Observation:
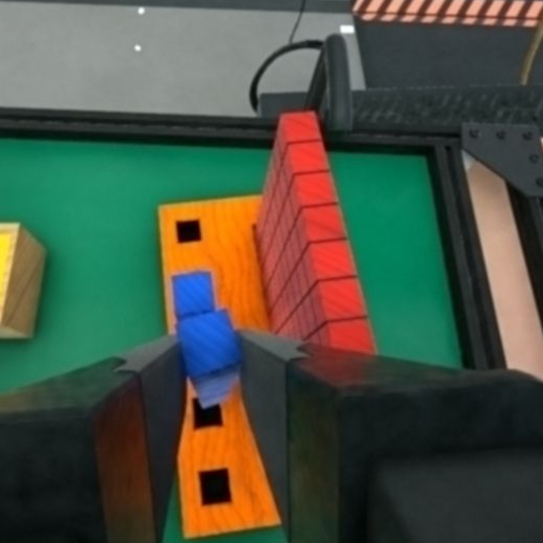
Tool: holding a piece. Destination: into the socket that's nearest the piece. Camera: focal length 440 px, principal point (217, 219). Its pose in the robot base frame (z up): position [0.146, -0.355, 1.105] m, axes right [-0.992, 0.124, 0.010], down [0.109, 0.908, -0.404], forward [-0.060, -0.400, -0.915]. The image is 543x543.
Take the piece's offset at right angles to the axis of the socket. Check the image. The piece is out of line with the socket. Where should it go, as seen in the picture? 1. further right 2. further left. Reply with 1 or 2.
2

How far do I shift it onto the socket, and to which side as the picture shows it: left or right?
2.1 mm to the left

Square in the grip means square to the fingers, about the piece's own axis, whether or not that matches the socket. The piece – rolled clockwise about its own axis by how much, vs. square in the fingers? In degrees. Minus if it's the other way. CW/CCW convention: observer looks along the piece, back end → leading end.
-13.3

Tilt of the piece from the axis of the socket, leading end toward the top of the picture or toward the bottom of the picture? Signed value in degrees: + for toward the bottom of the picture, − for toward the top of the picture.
2.0

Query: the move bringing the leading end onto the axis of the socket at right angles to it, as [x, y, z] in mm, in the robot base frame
[3.3, 9.7, 0.0]

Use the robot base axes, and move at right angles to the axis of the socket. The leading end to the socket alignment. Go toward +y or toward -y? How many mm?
+y, 9.7 mm

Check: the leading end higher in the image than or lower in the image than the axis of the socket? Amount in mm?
Higher, 10.0 mm

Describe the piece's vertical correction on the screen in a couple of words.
Move it down

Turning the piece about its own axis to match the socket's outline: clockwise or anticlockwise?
Clockwise

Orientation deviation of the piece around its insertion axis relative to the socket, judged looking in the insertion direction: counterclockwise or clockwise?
counterclockwise

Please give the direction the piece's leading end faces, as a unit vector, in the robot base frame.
[0.00, 0.03, -1.00]
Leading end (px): (211, 390)
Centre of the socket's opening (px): (207, 411)
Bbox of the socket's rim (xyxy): [191, 393, 224, 429]
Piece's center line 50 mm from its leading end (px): (210, 380)
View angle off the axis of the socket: 0.7°
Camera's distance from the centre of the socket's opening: 26.4 cm
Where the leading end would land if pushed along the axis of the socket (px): (211, 391)
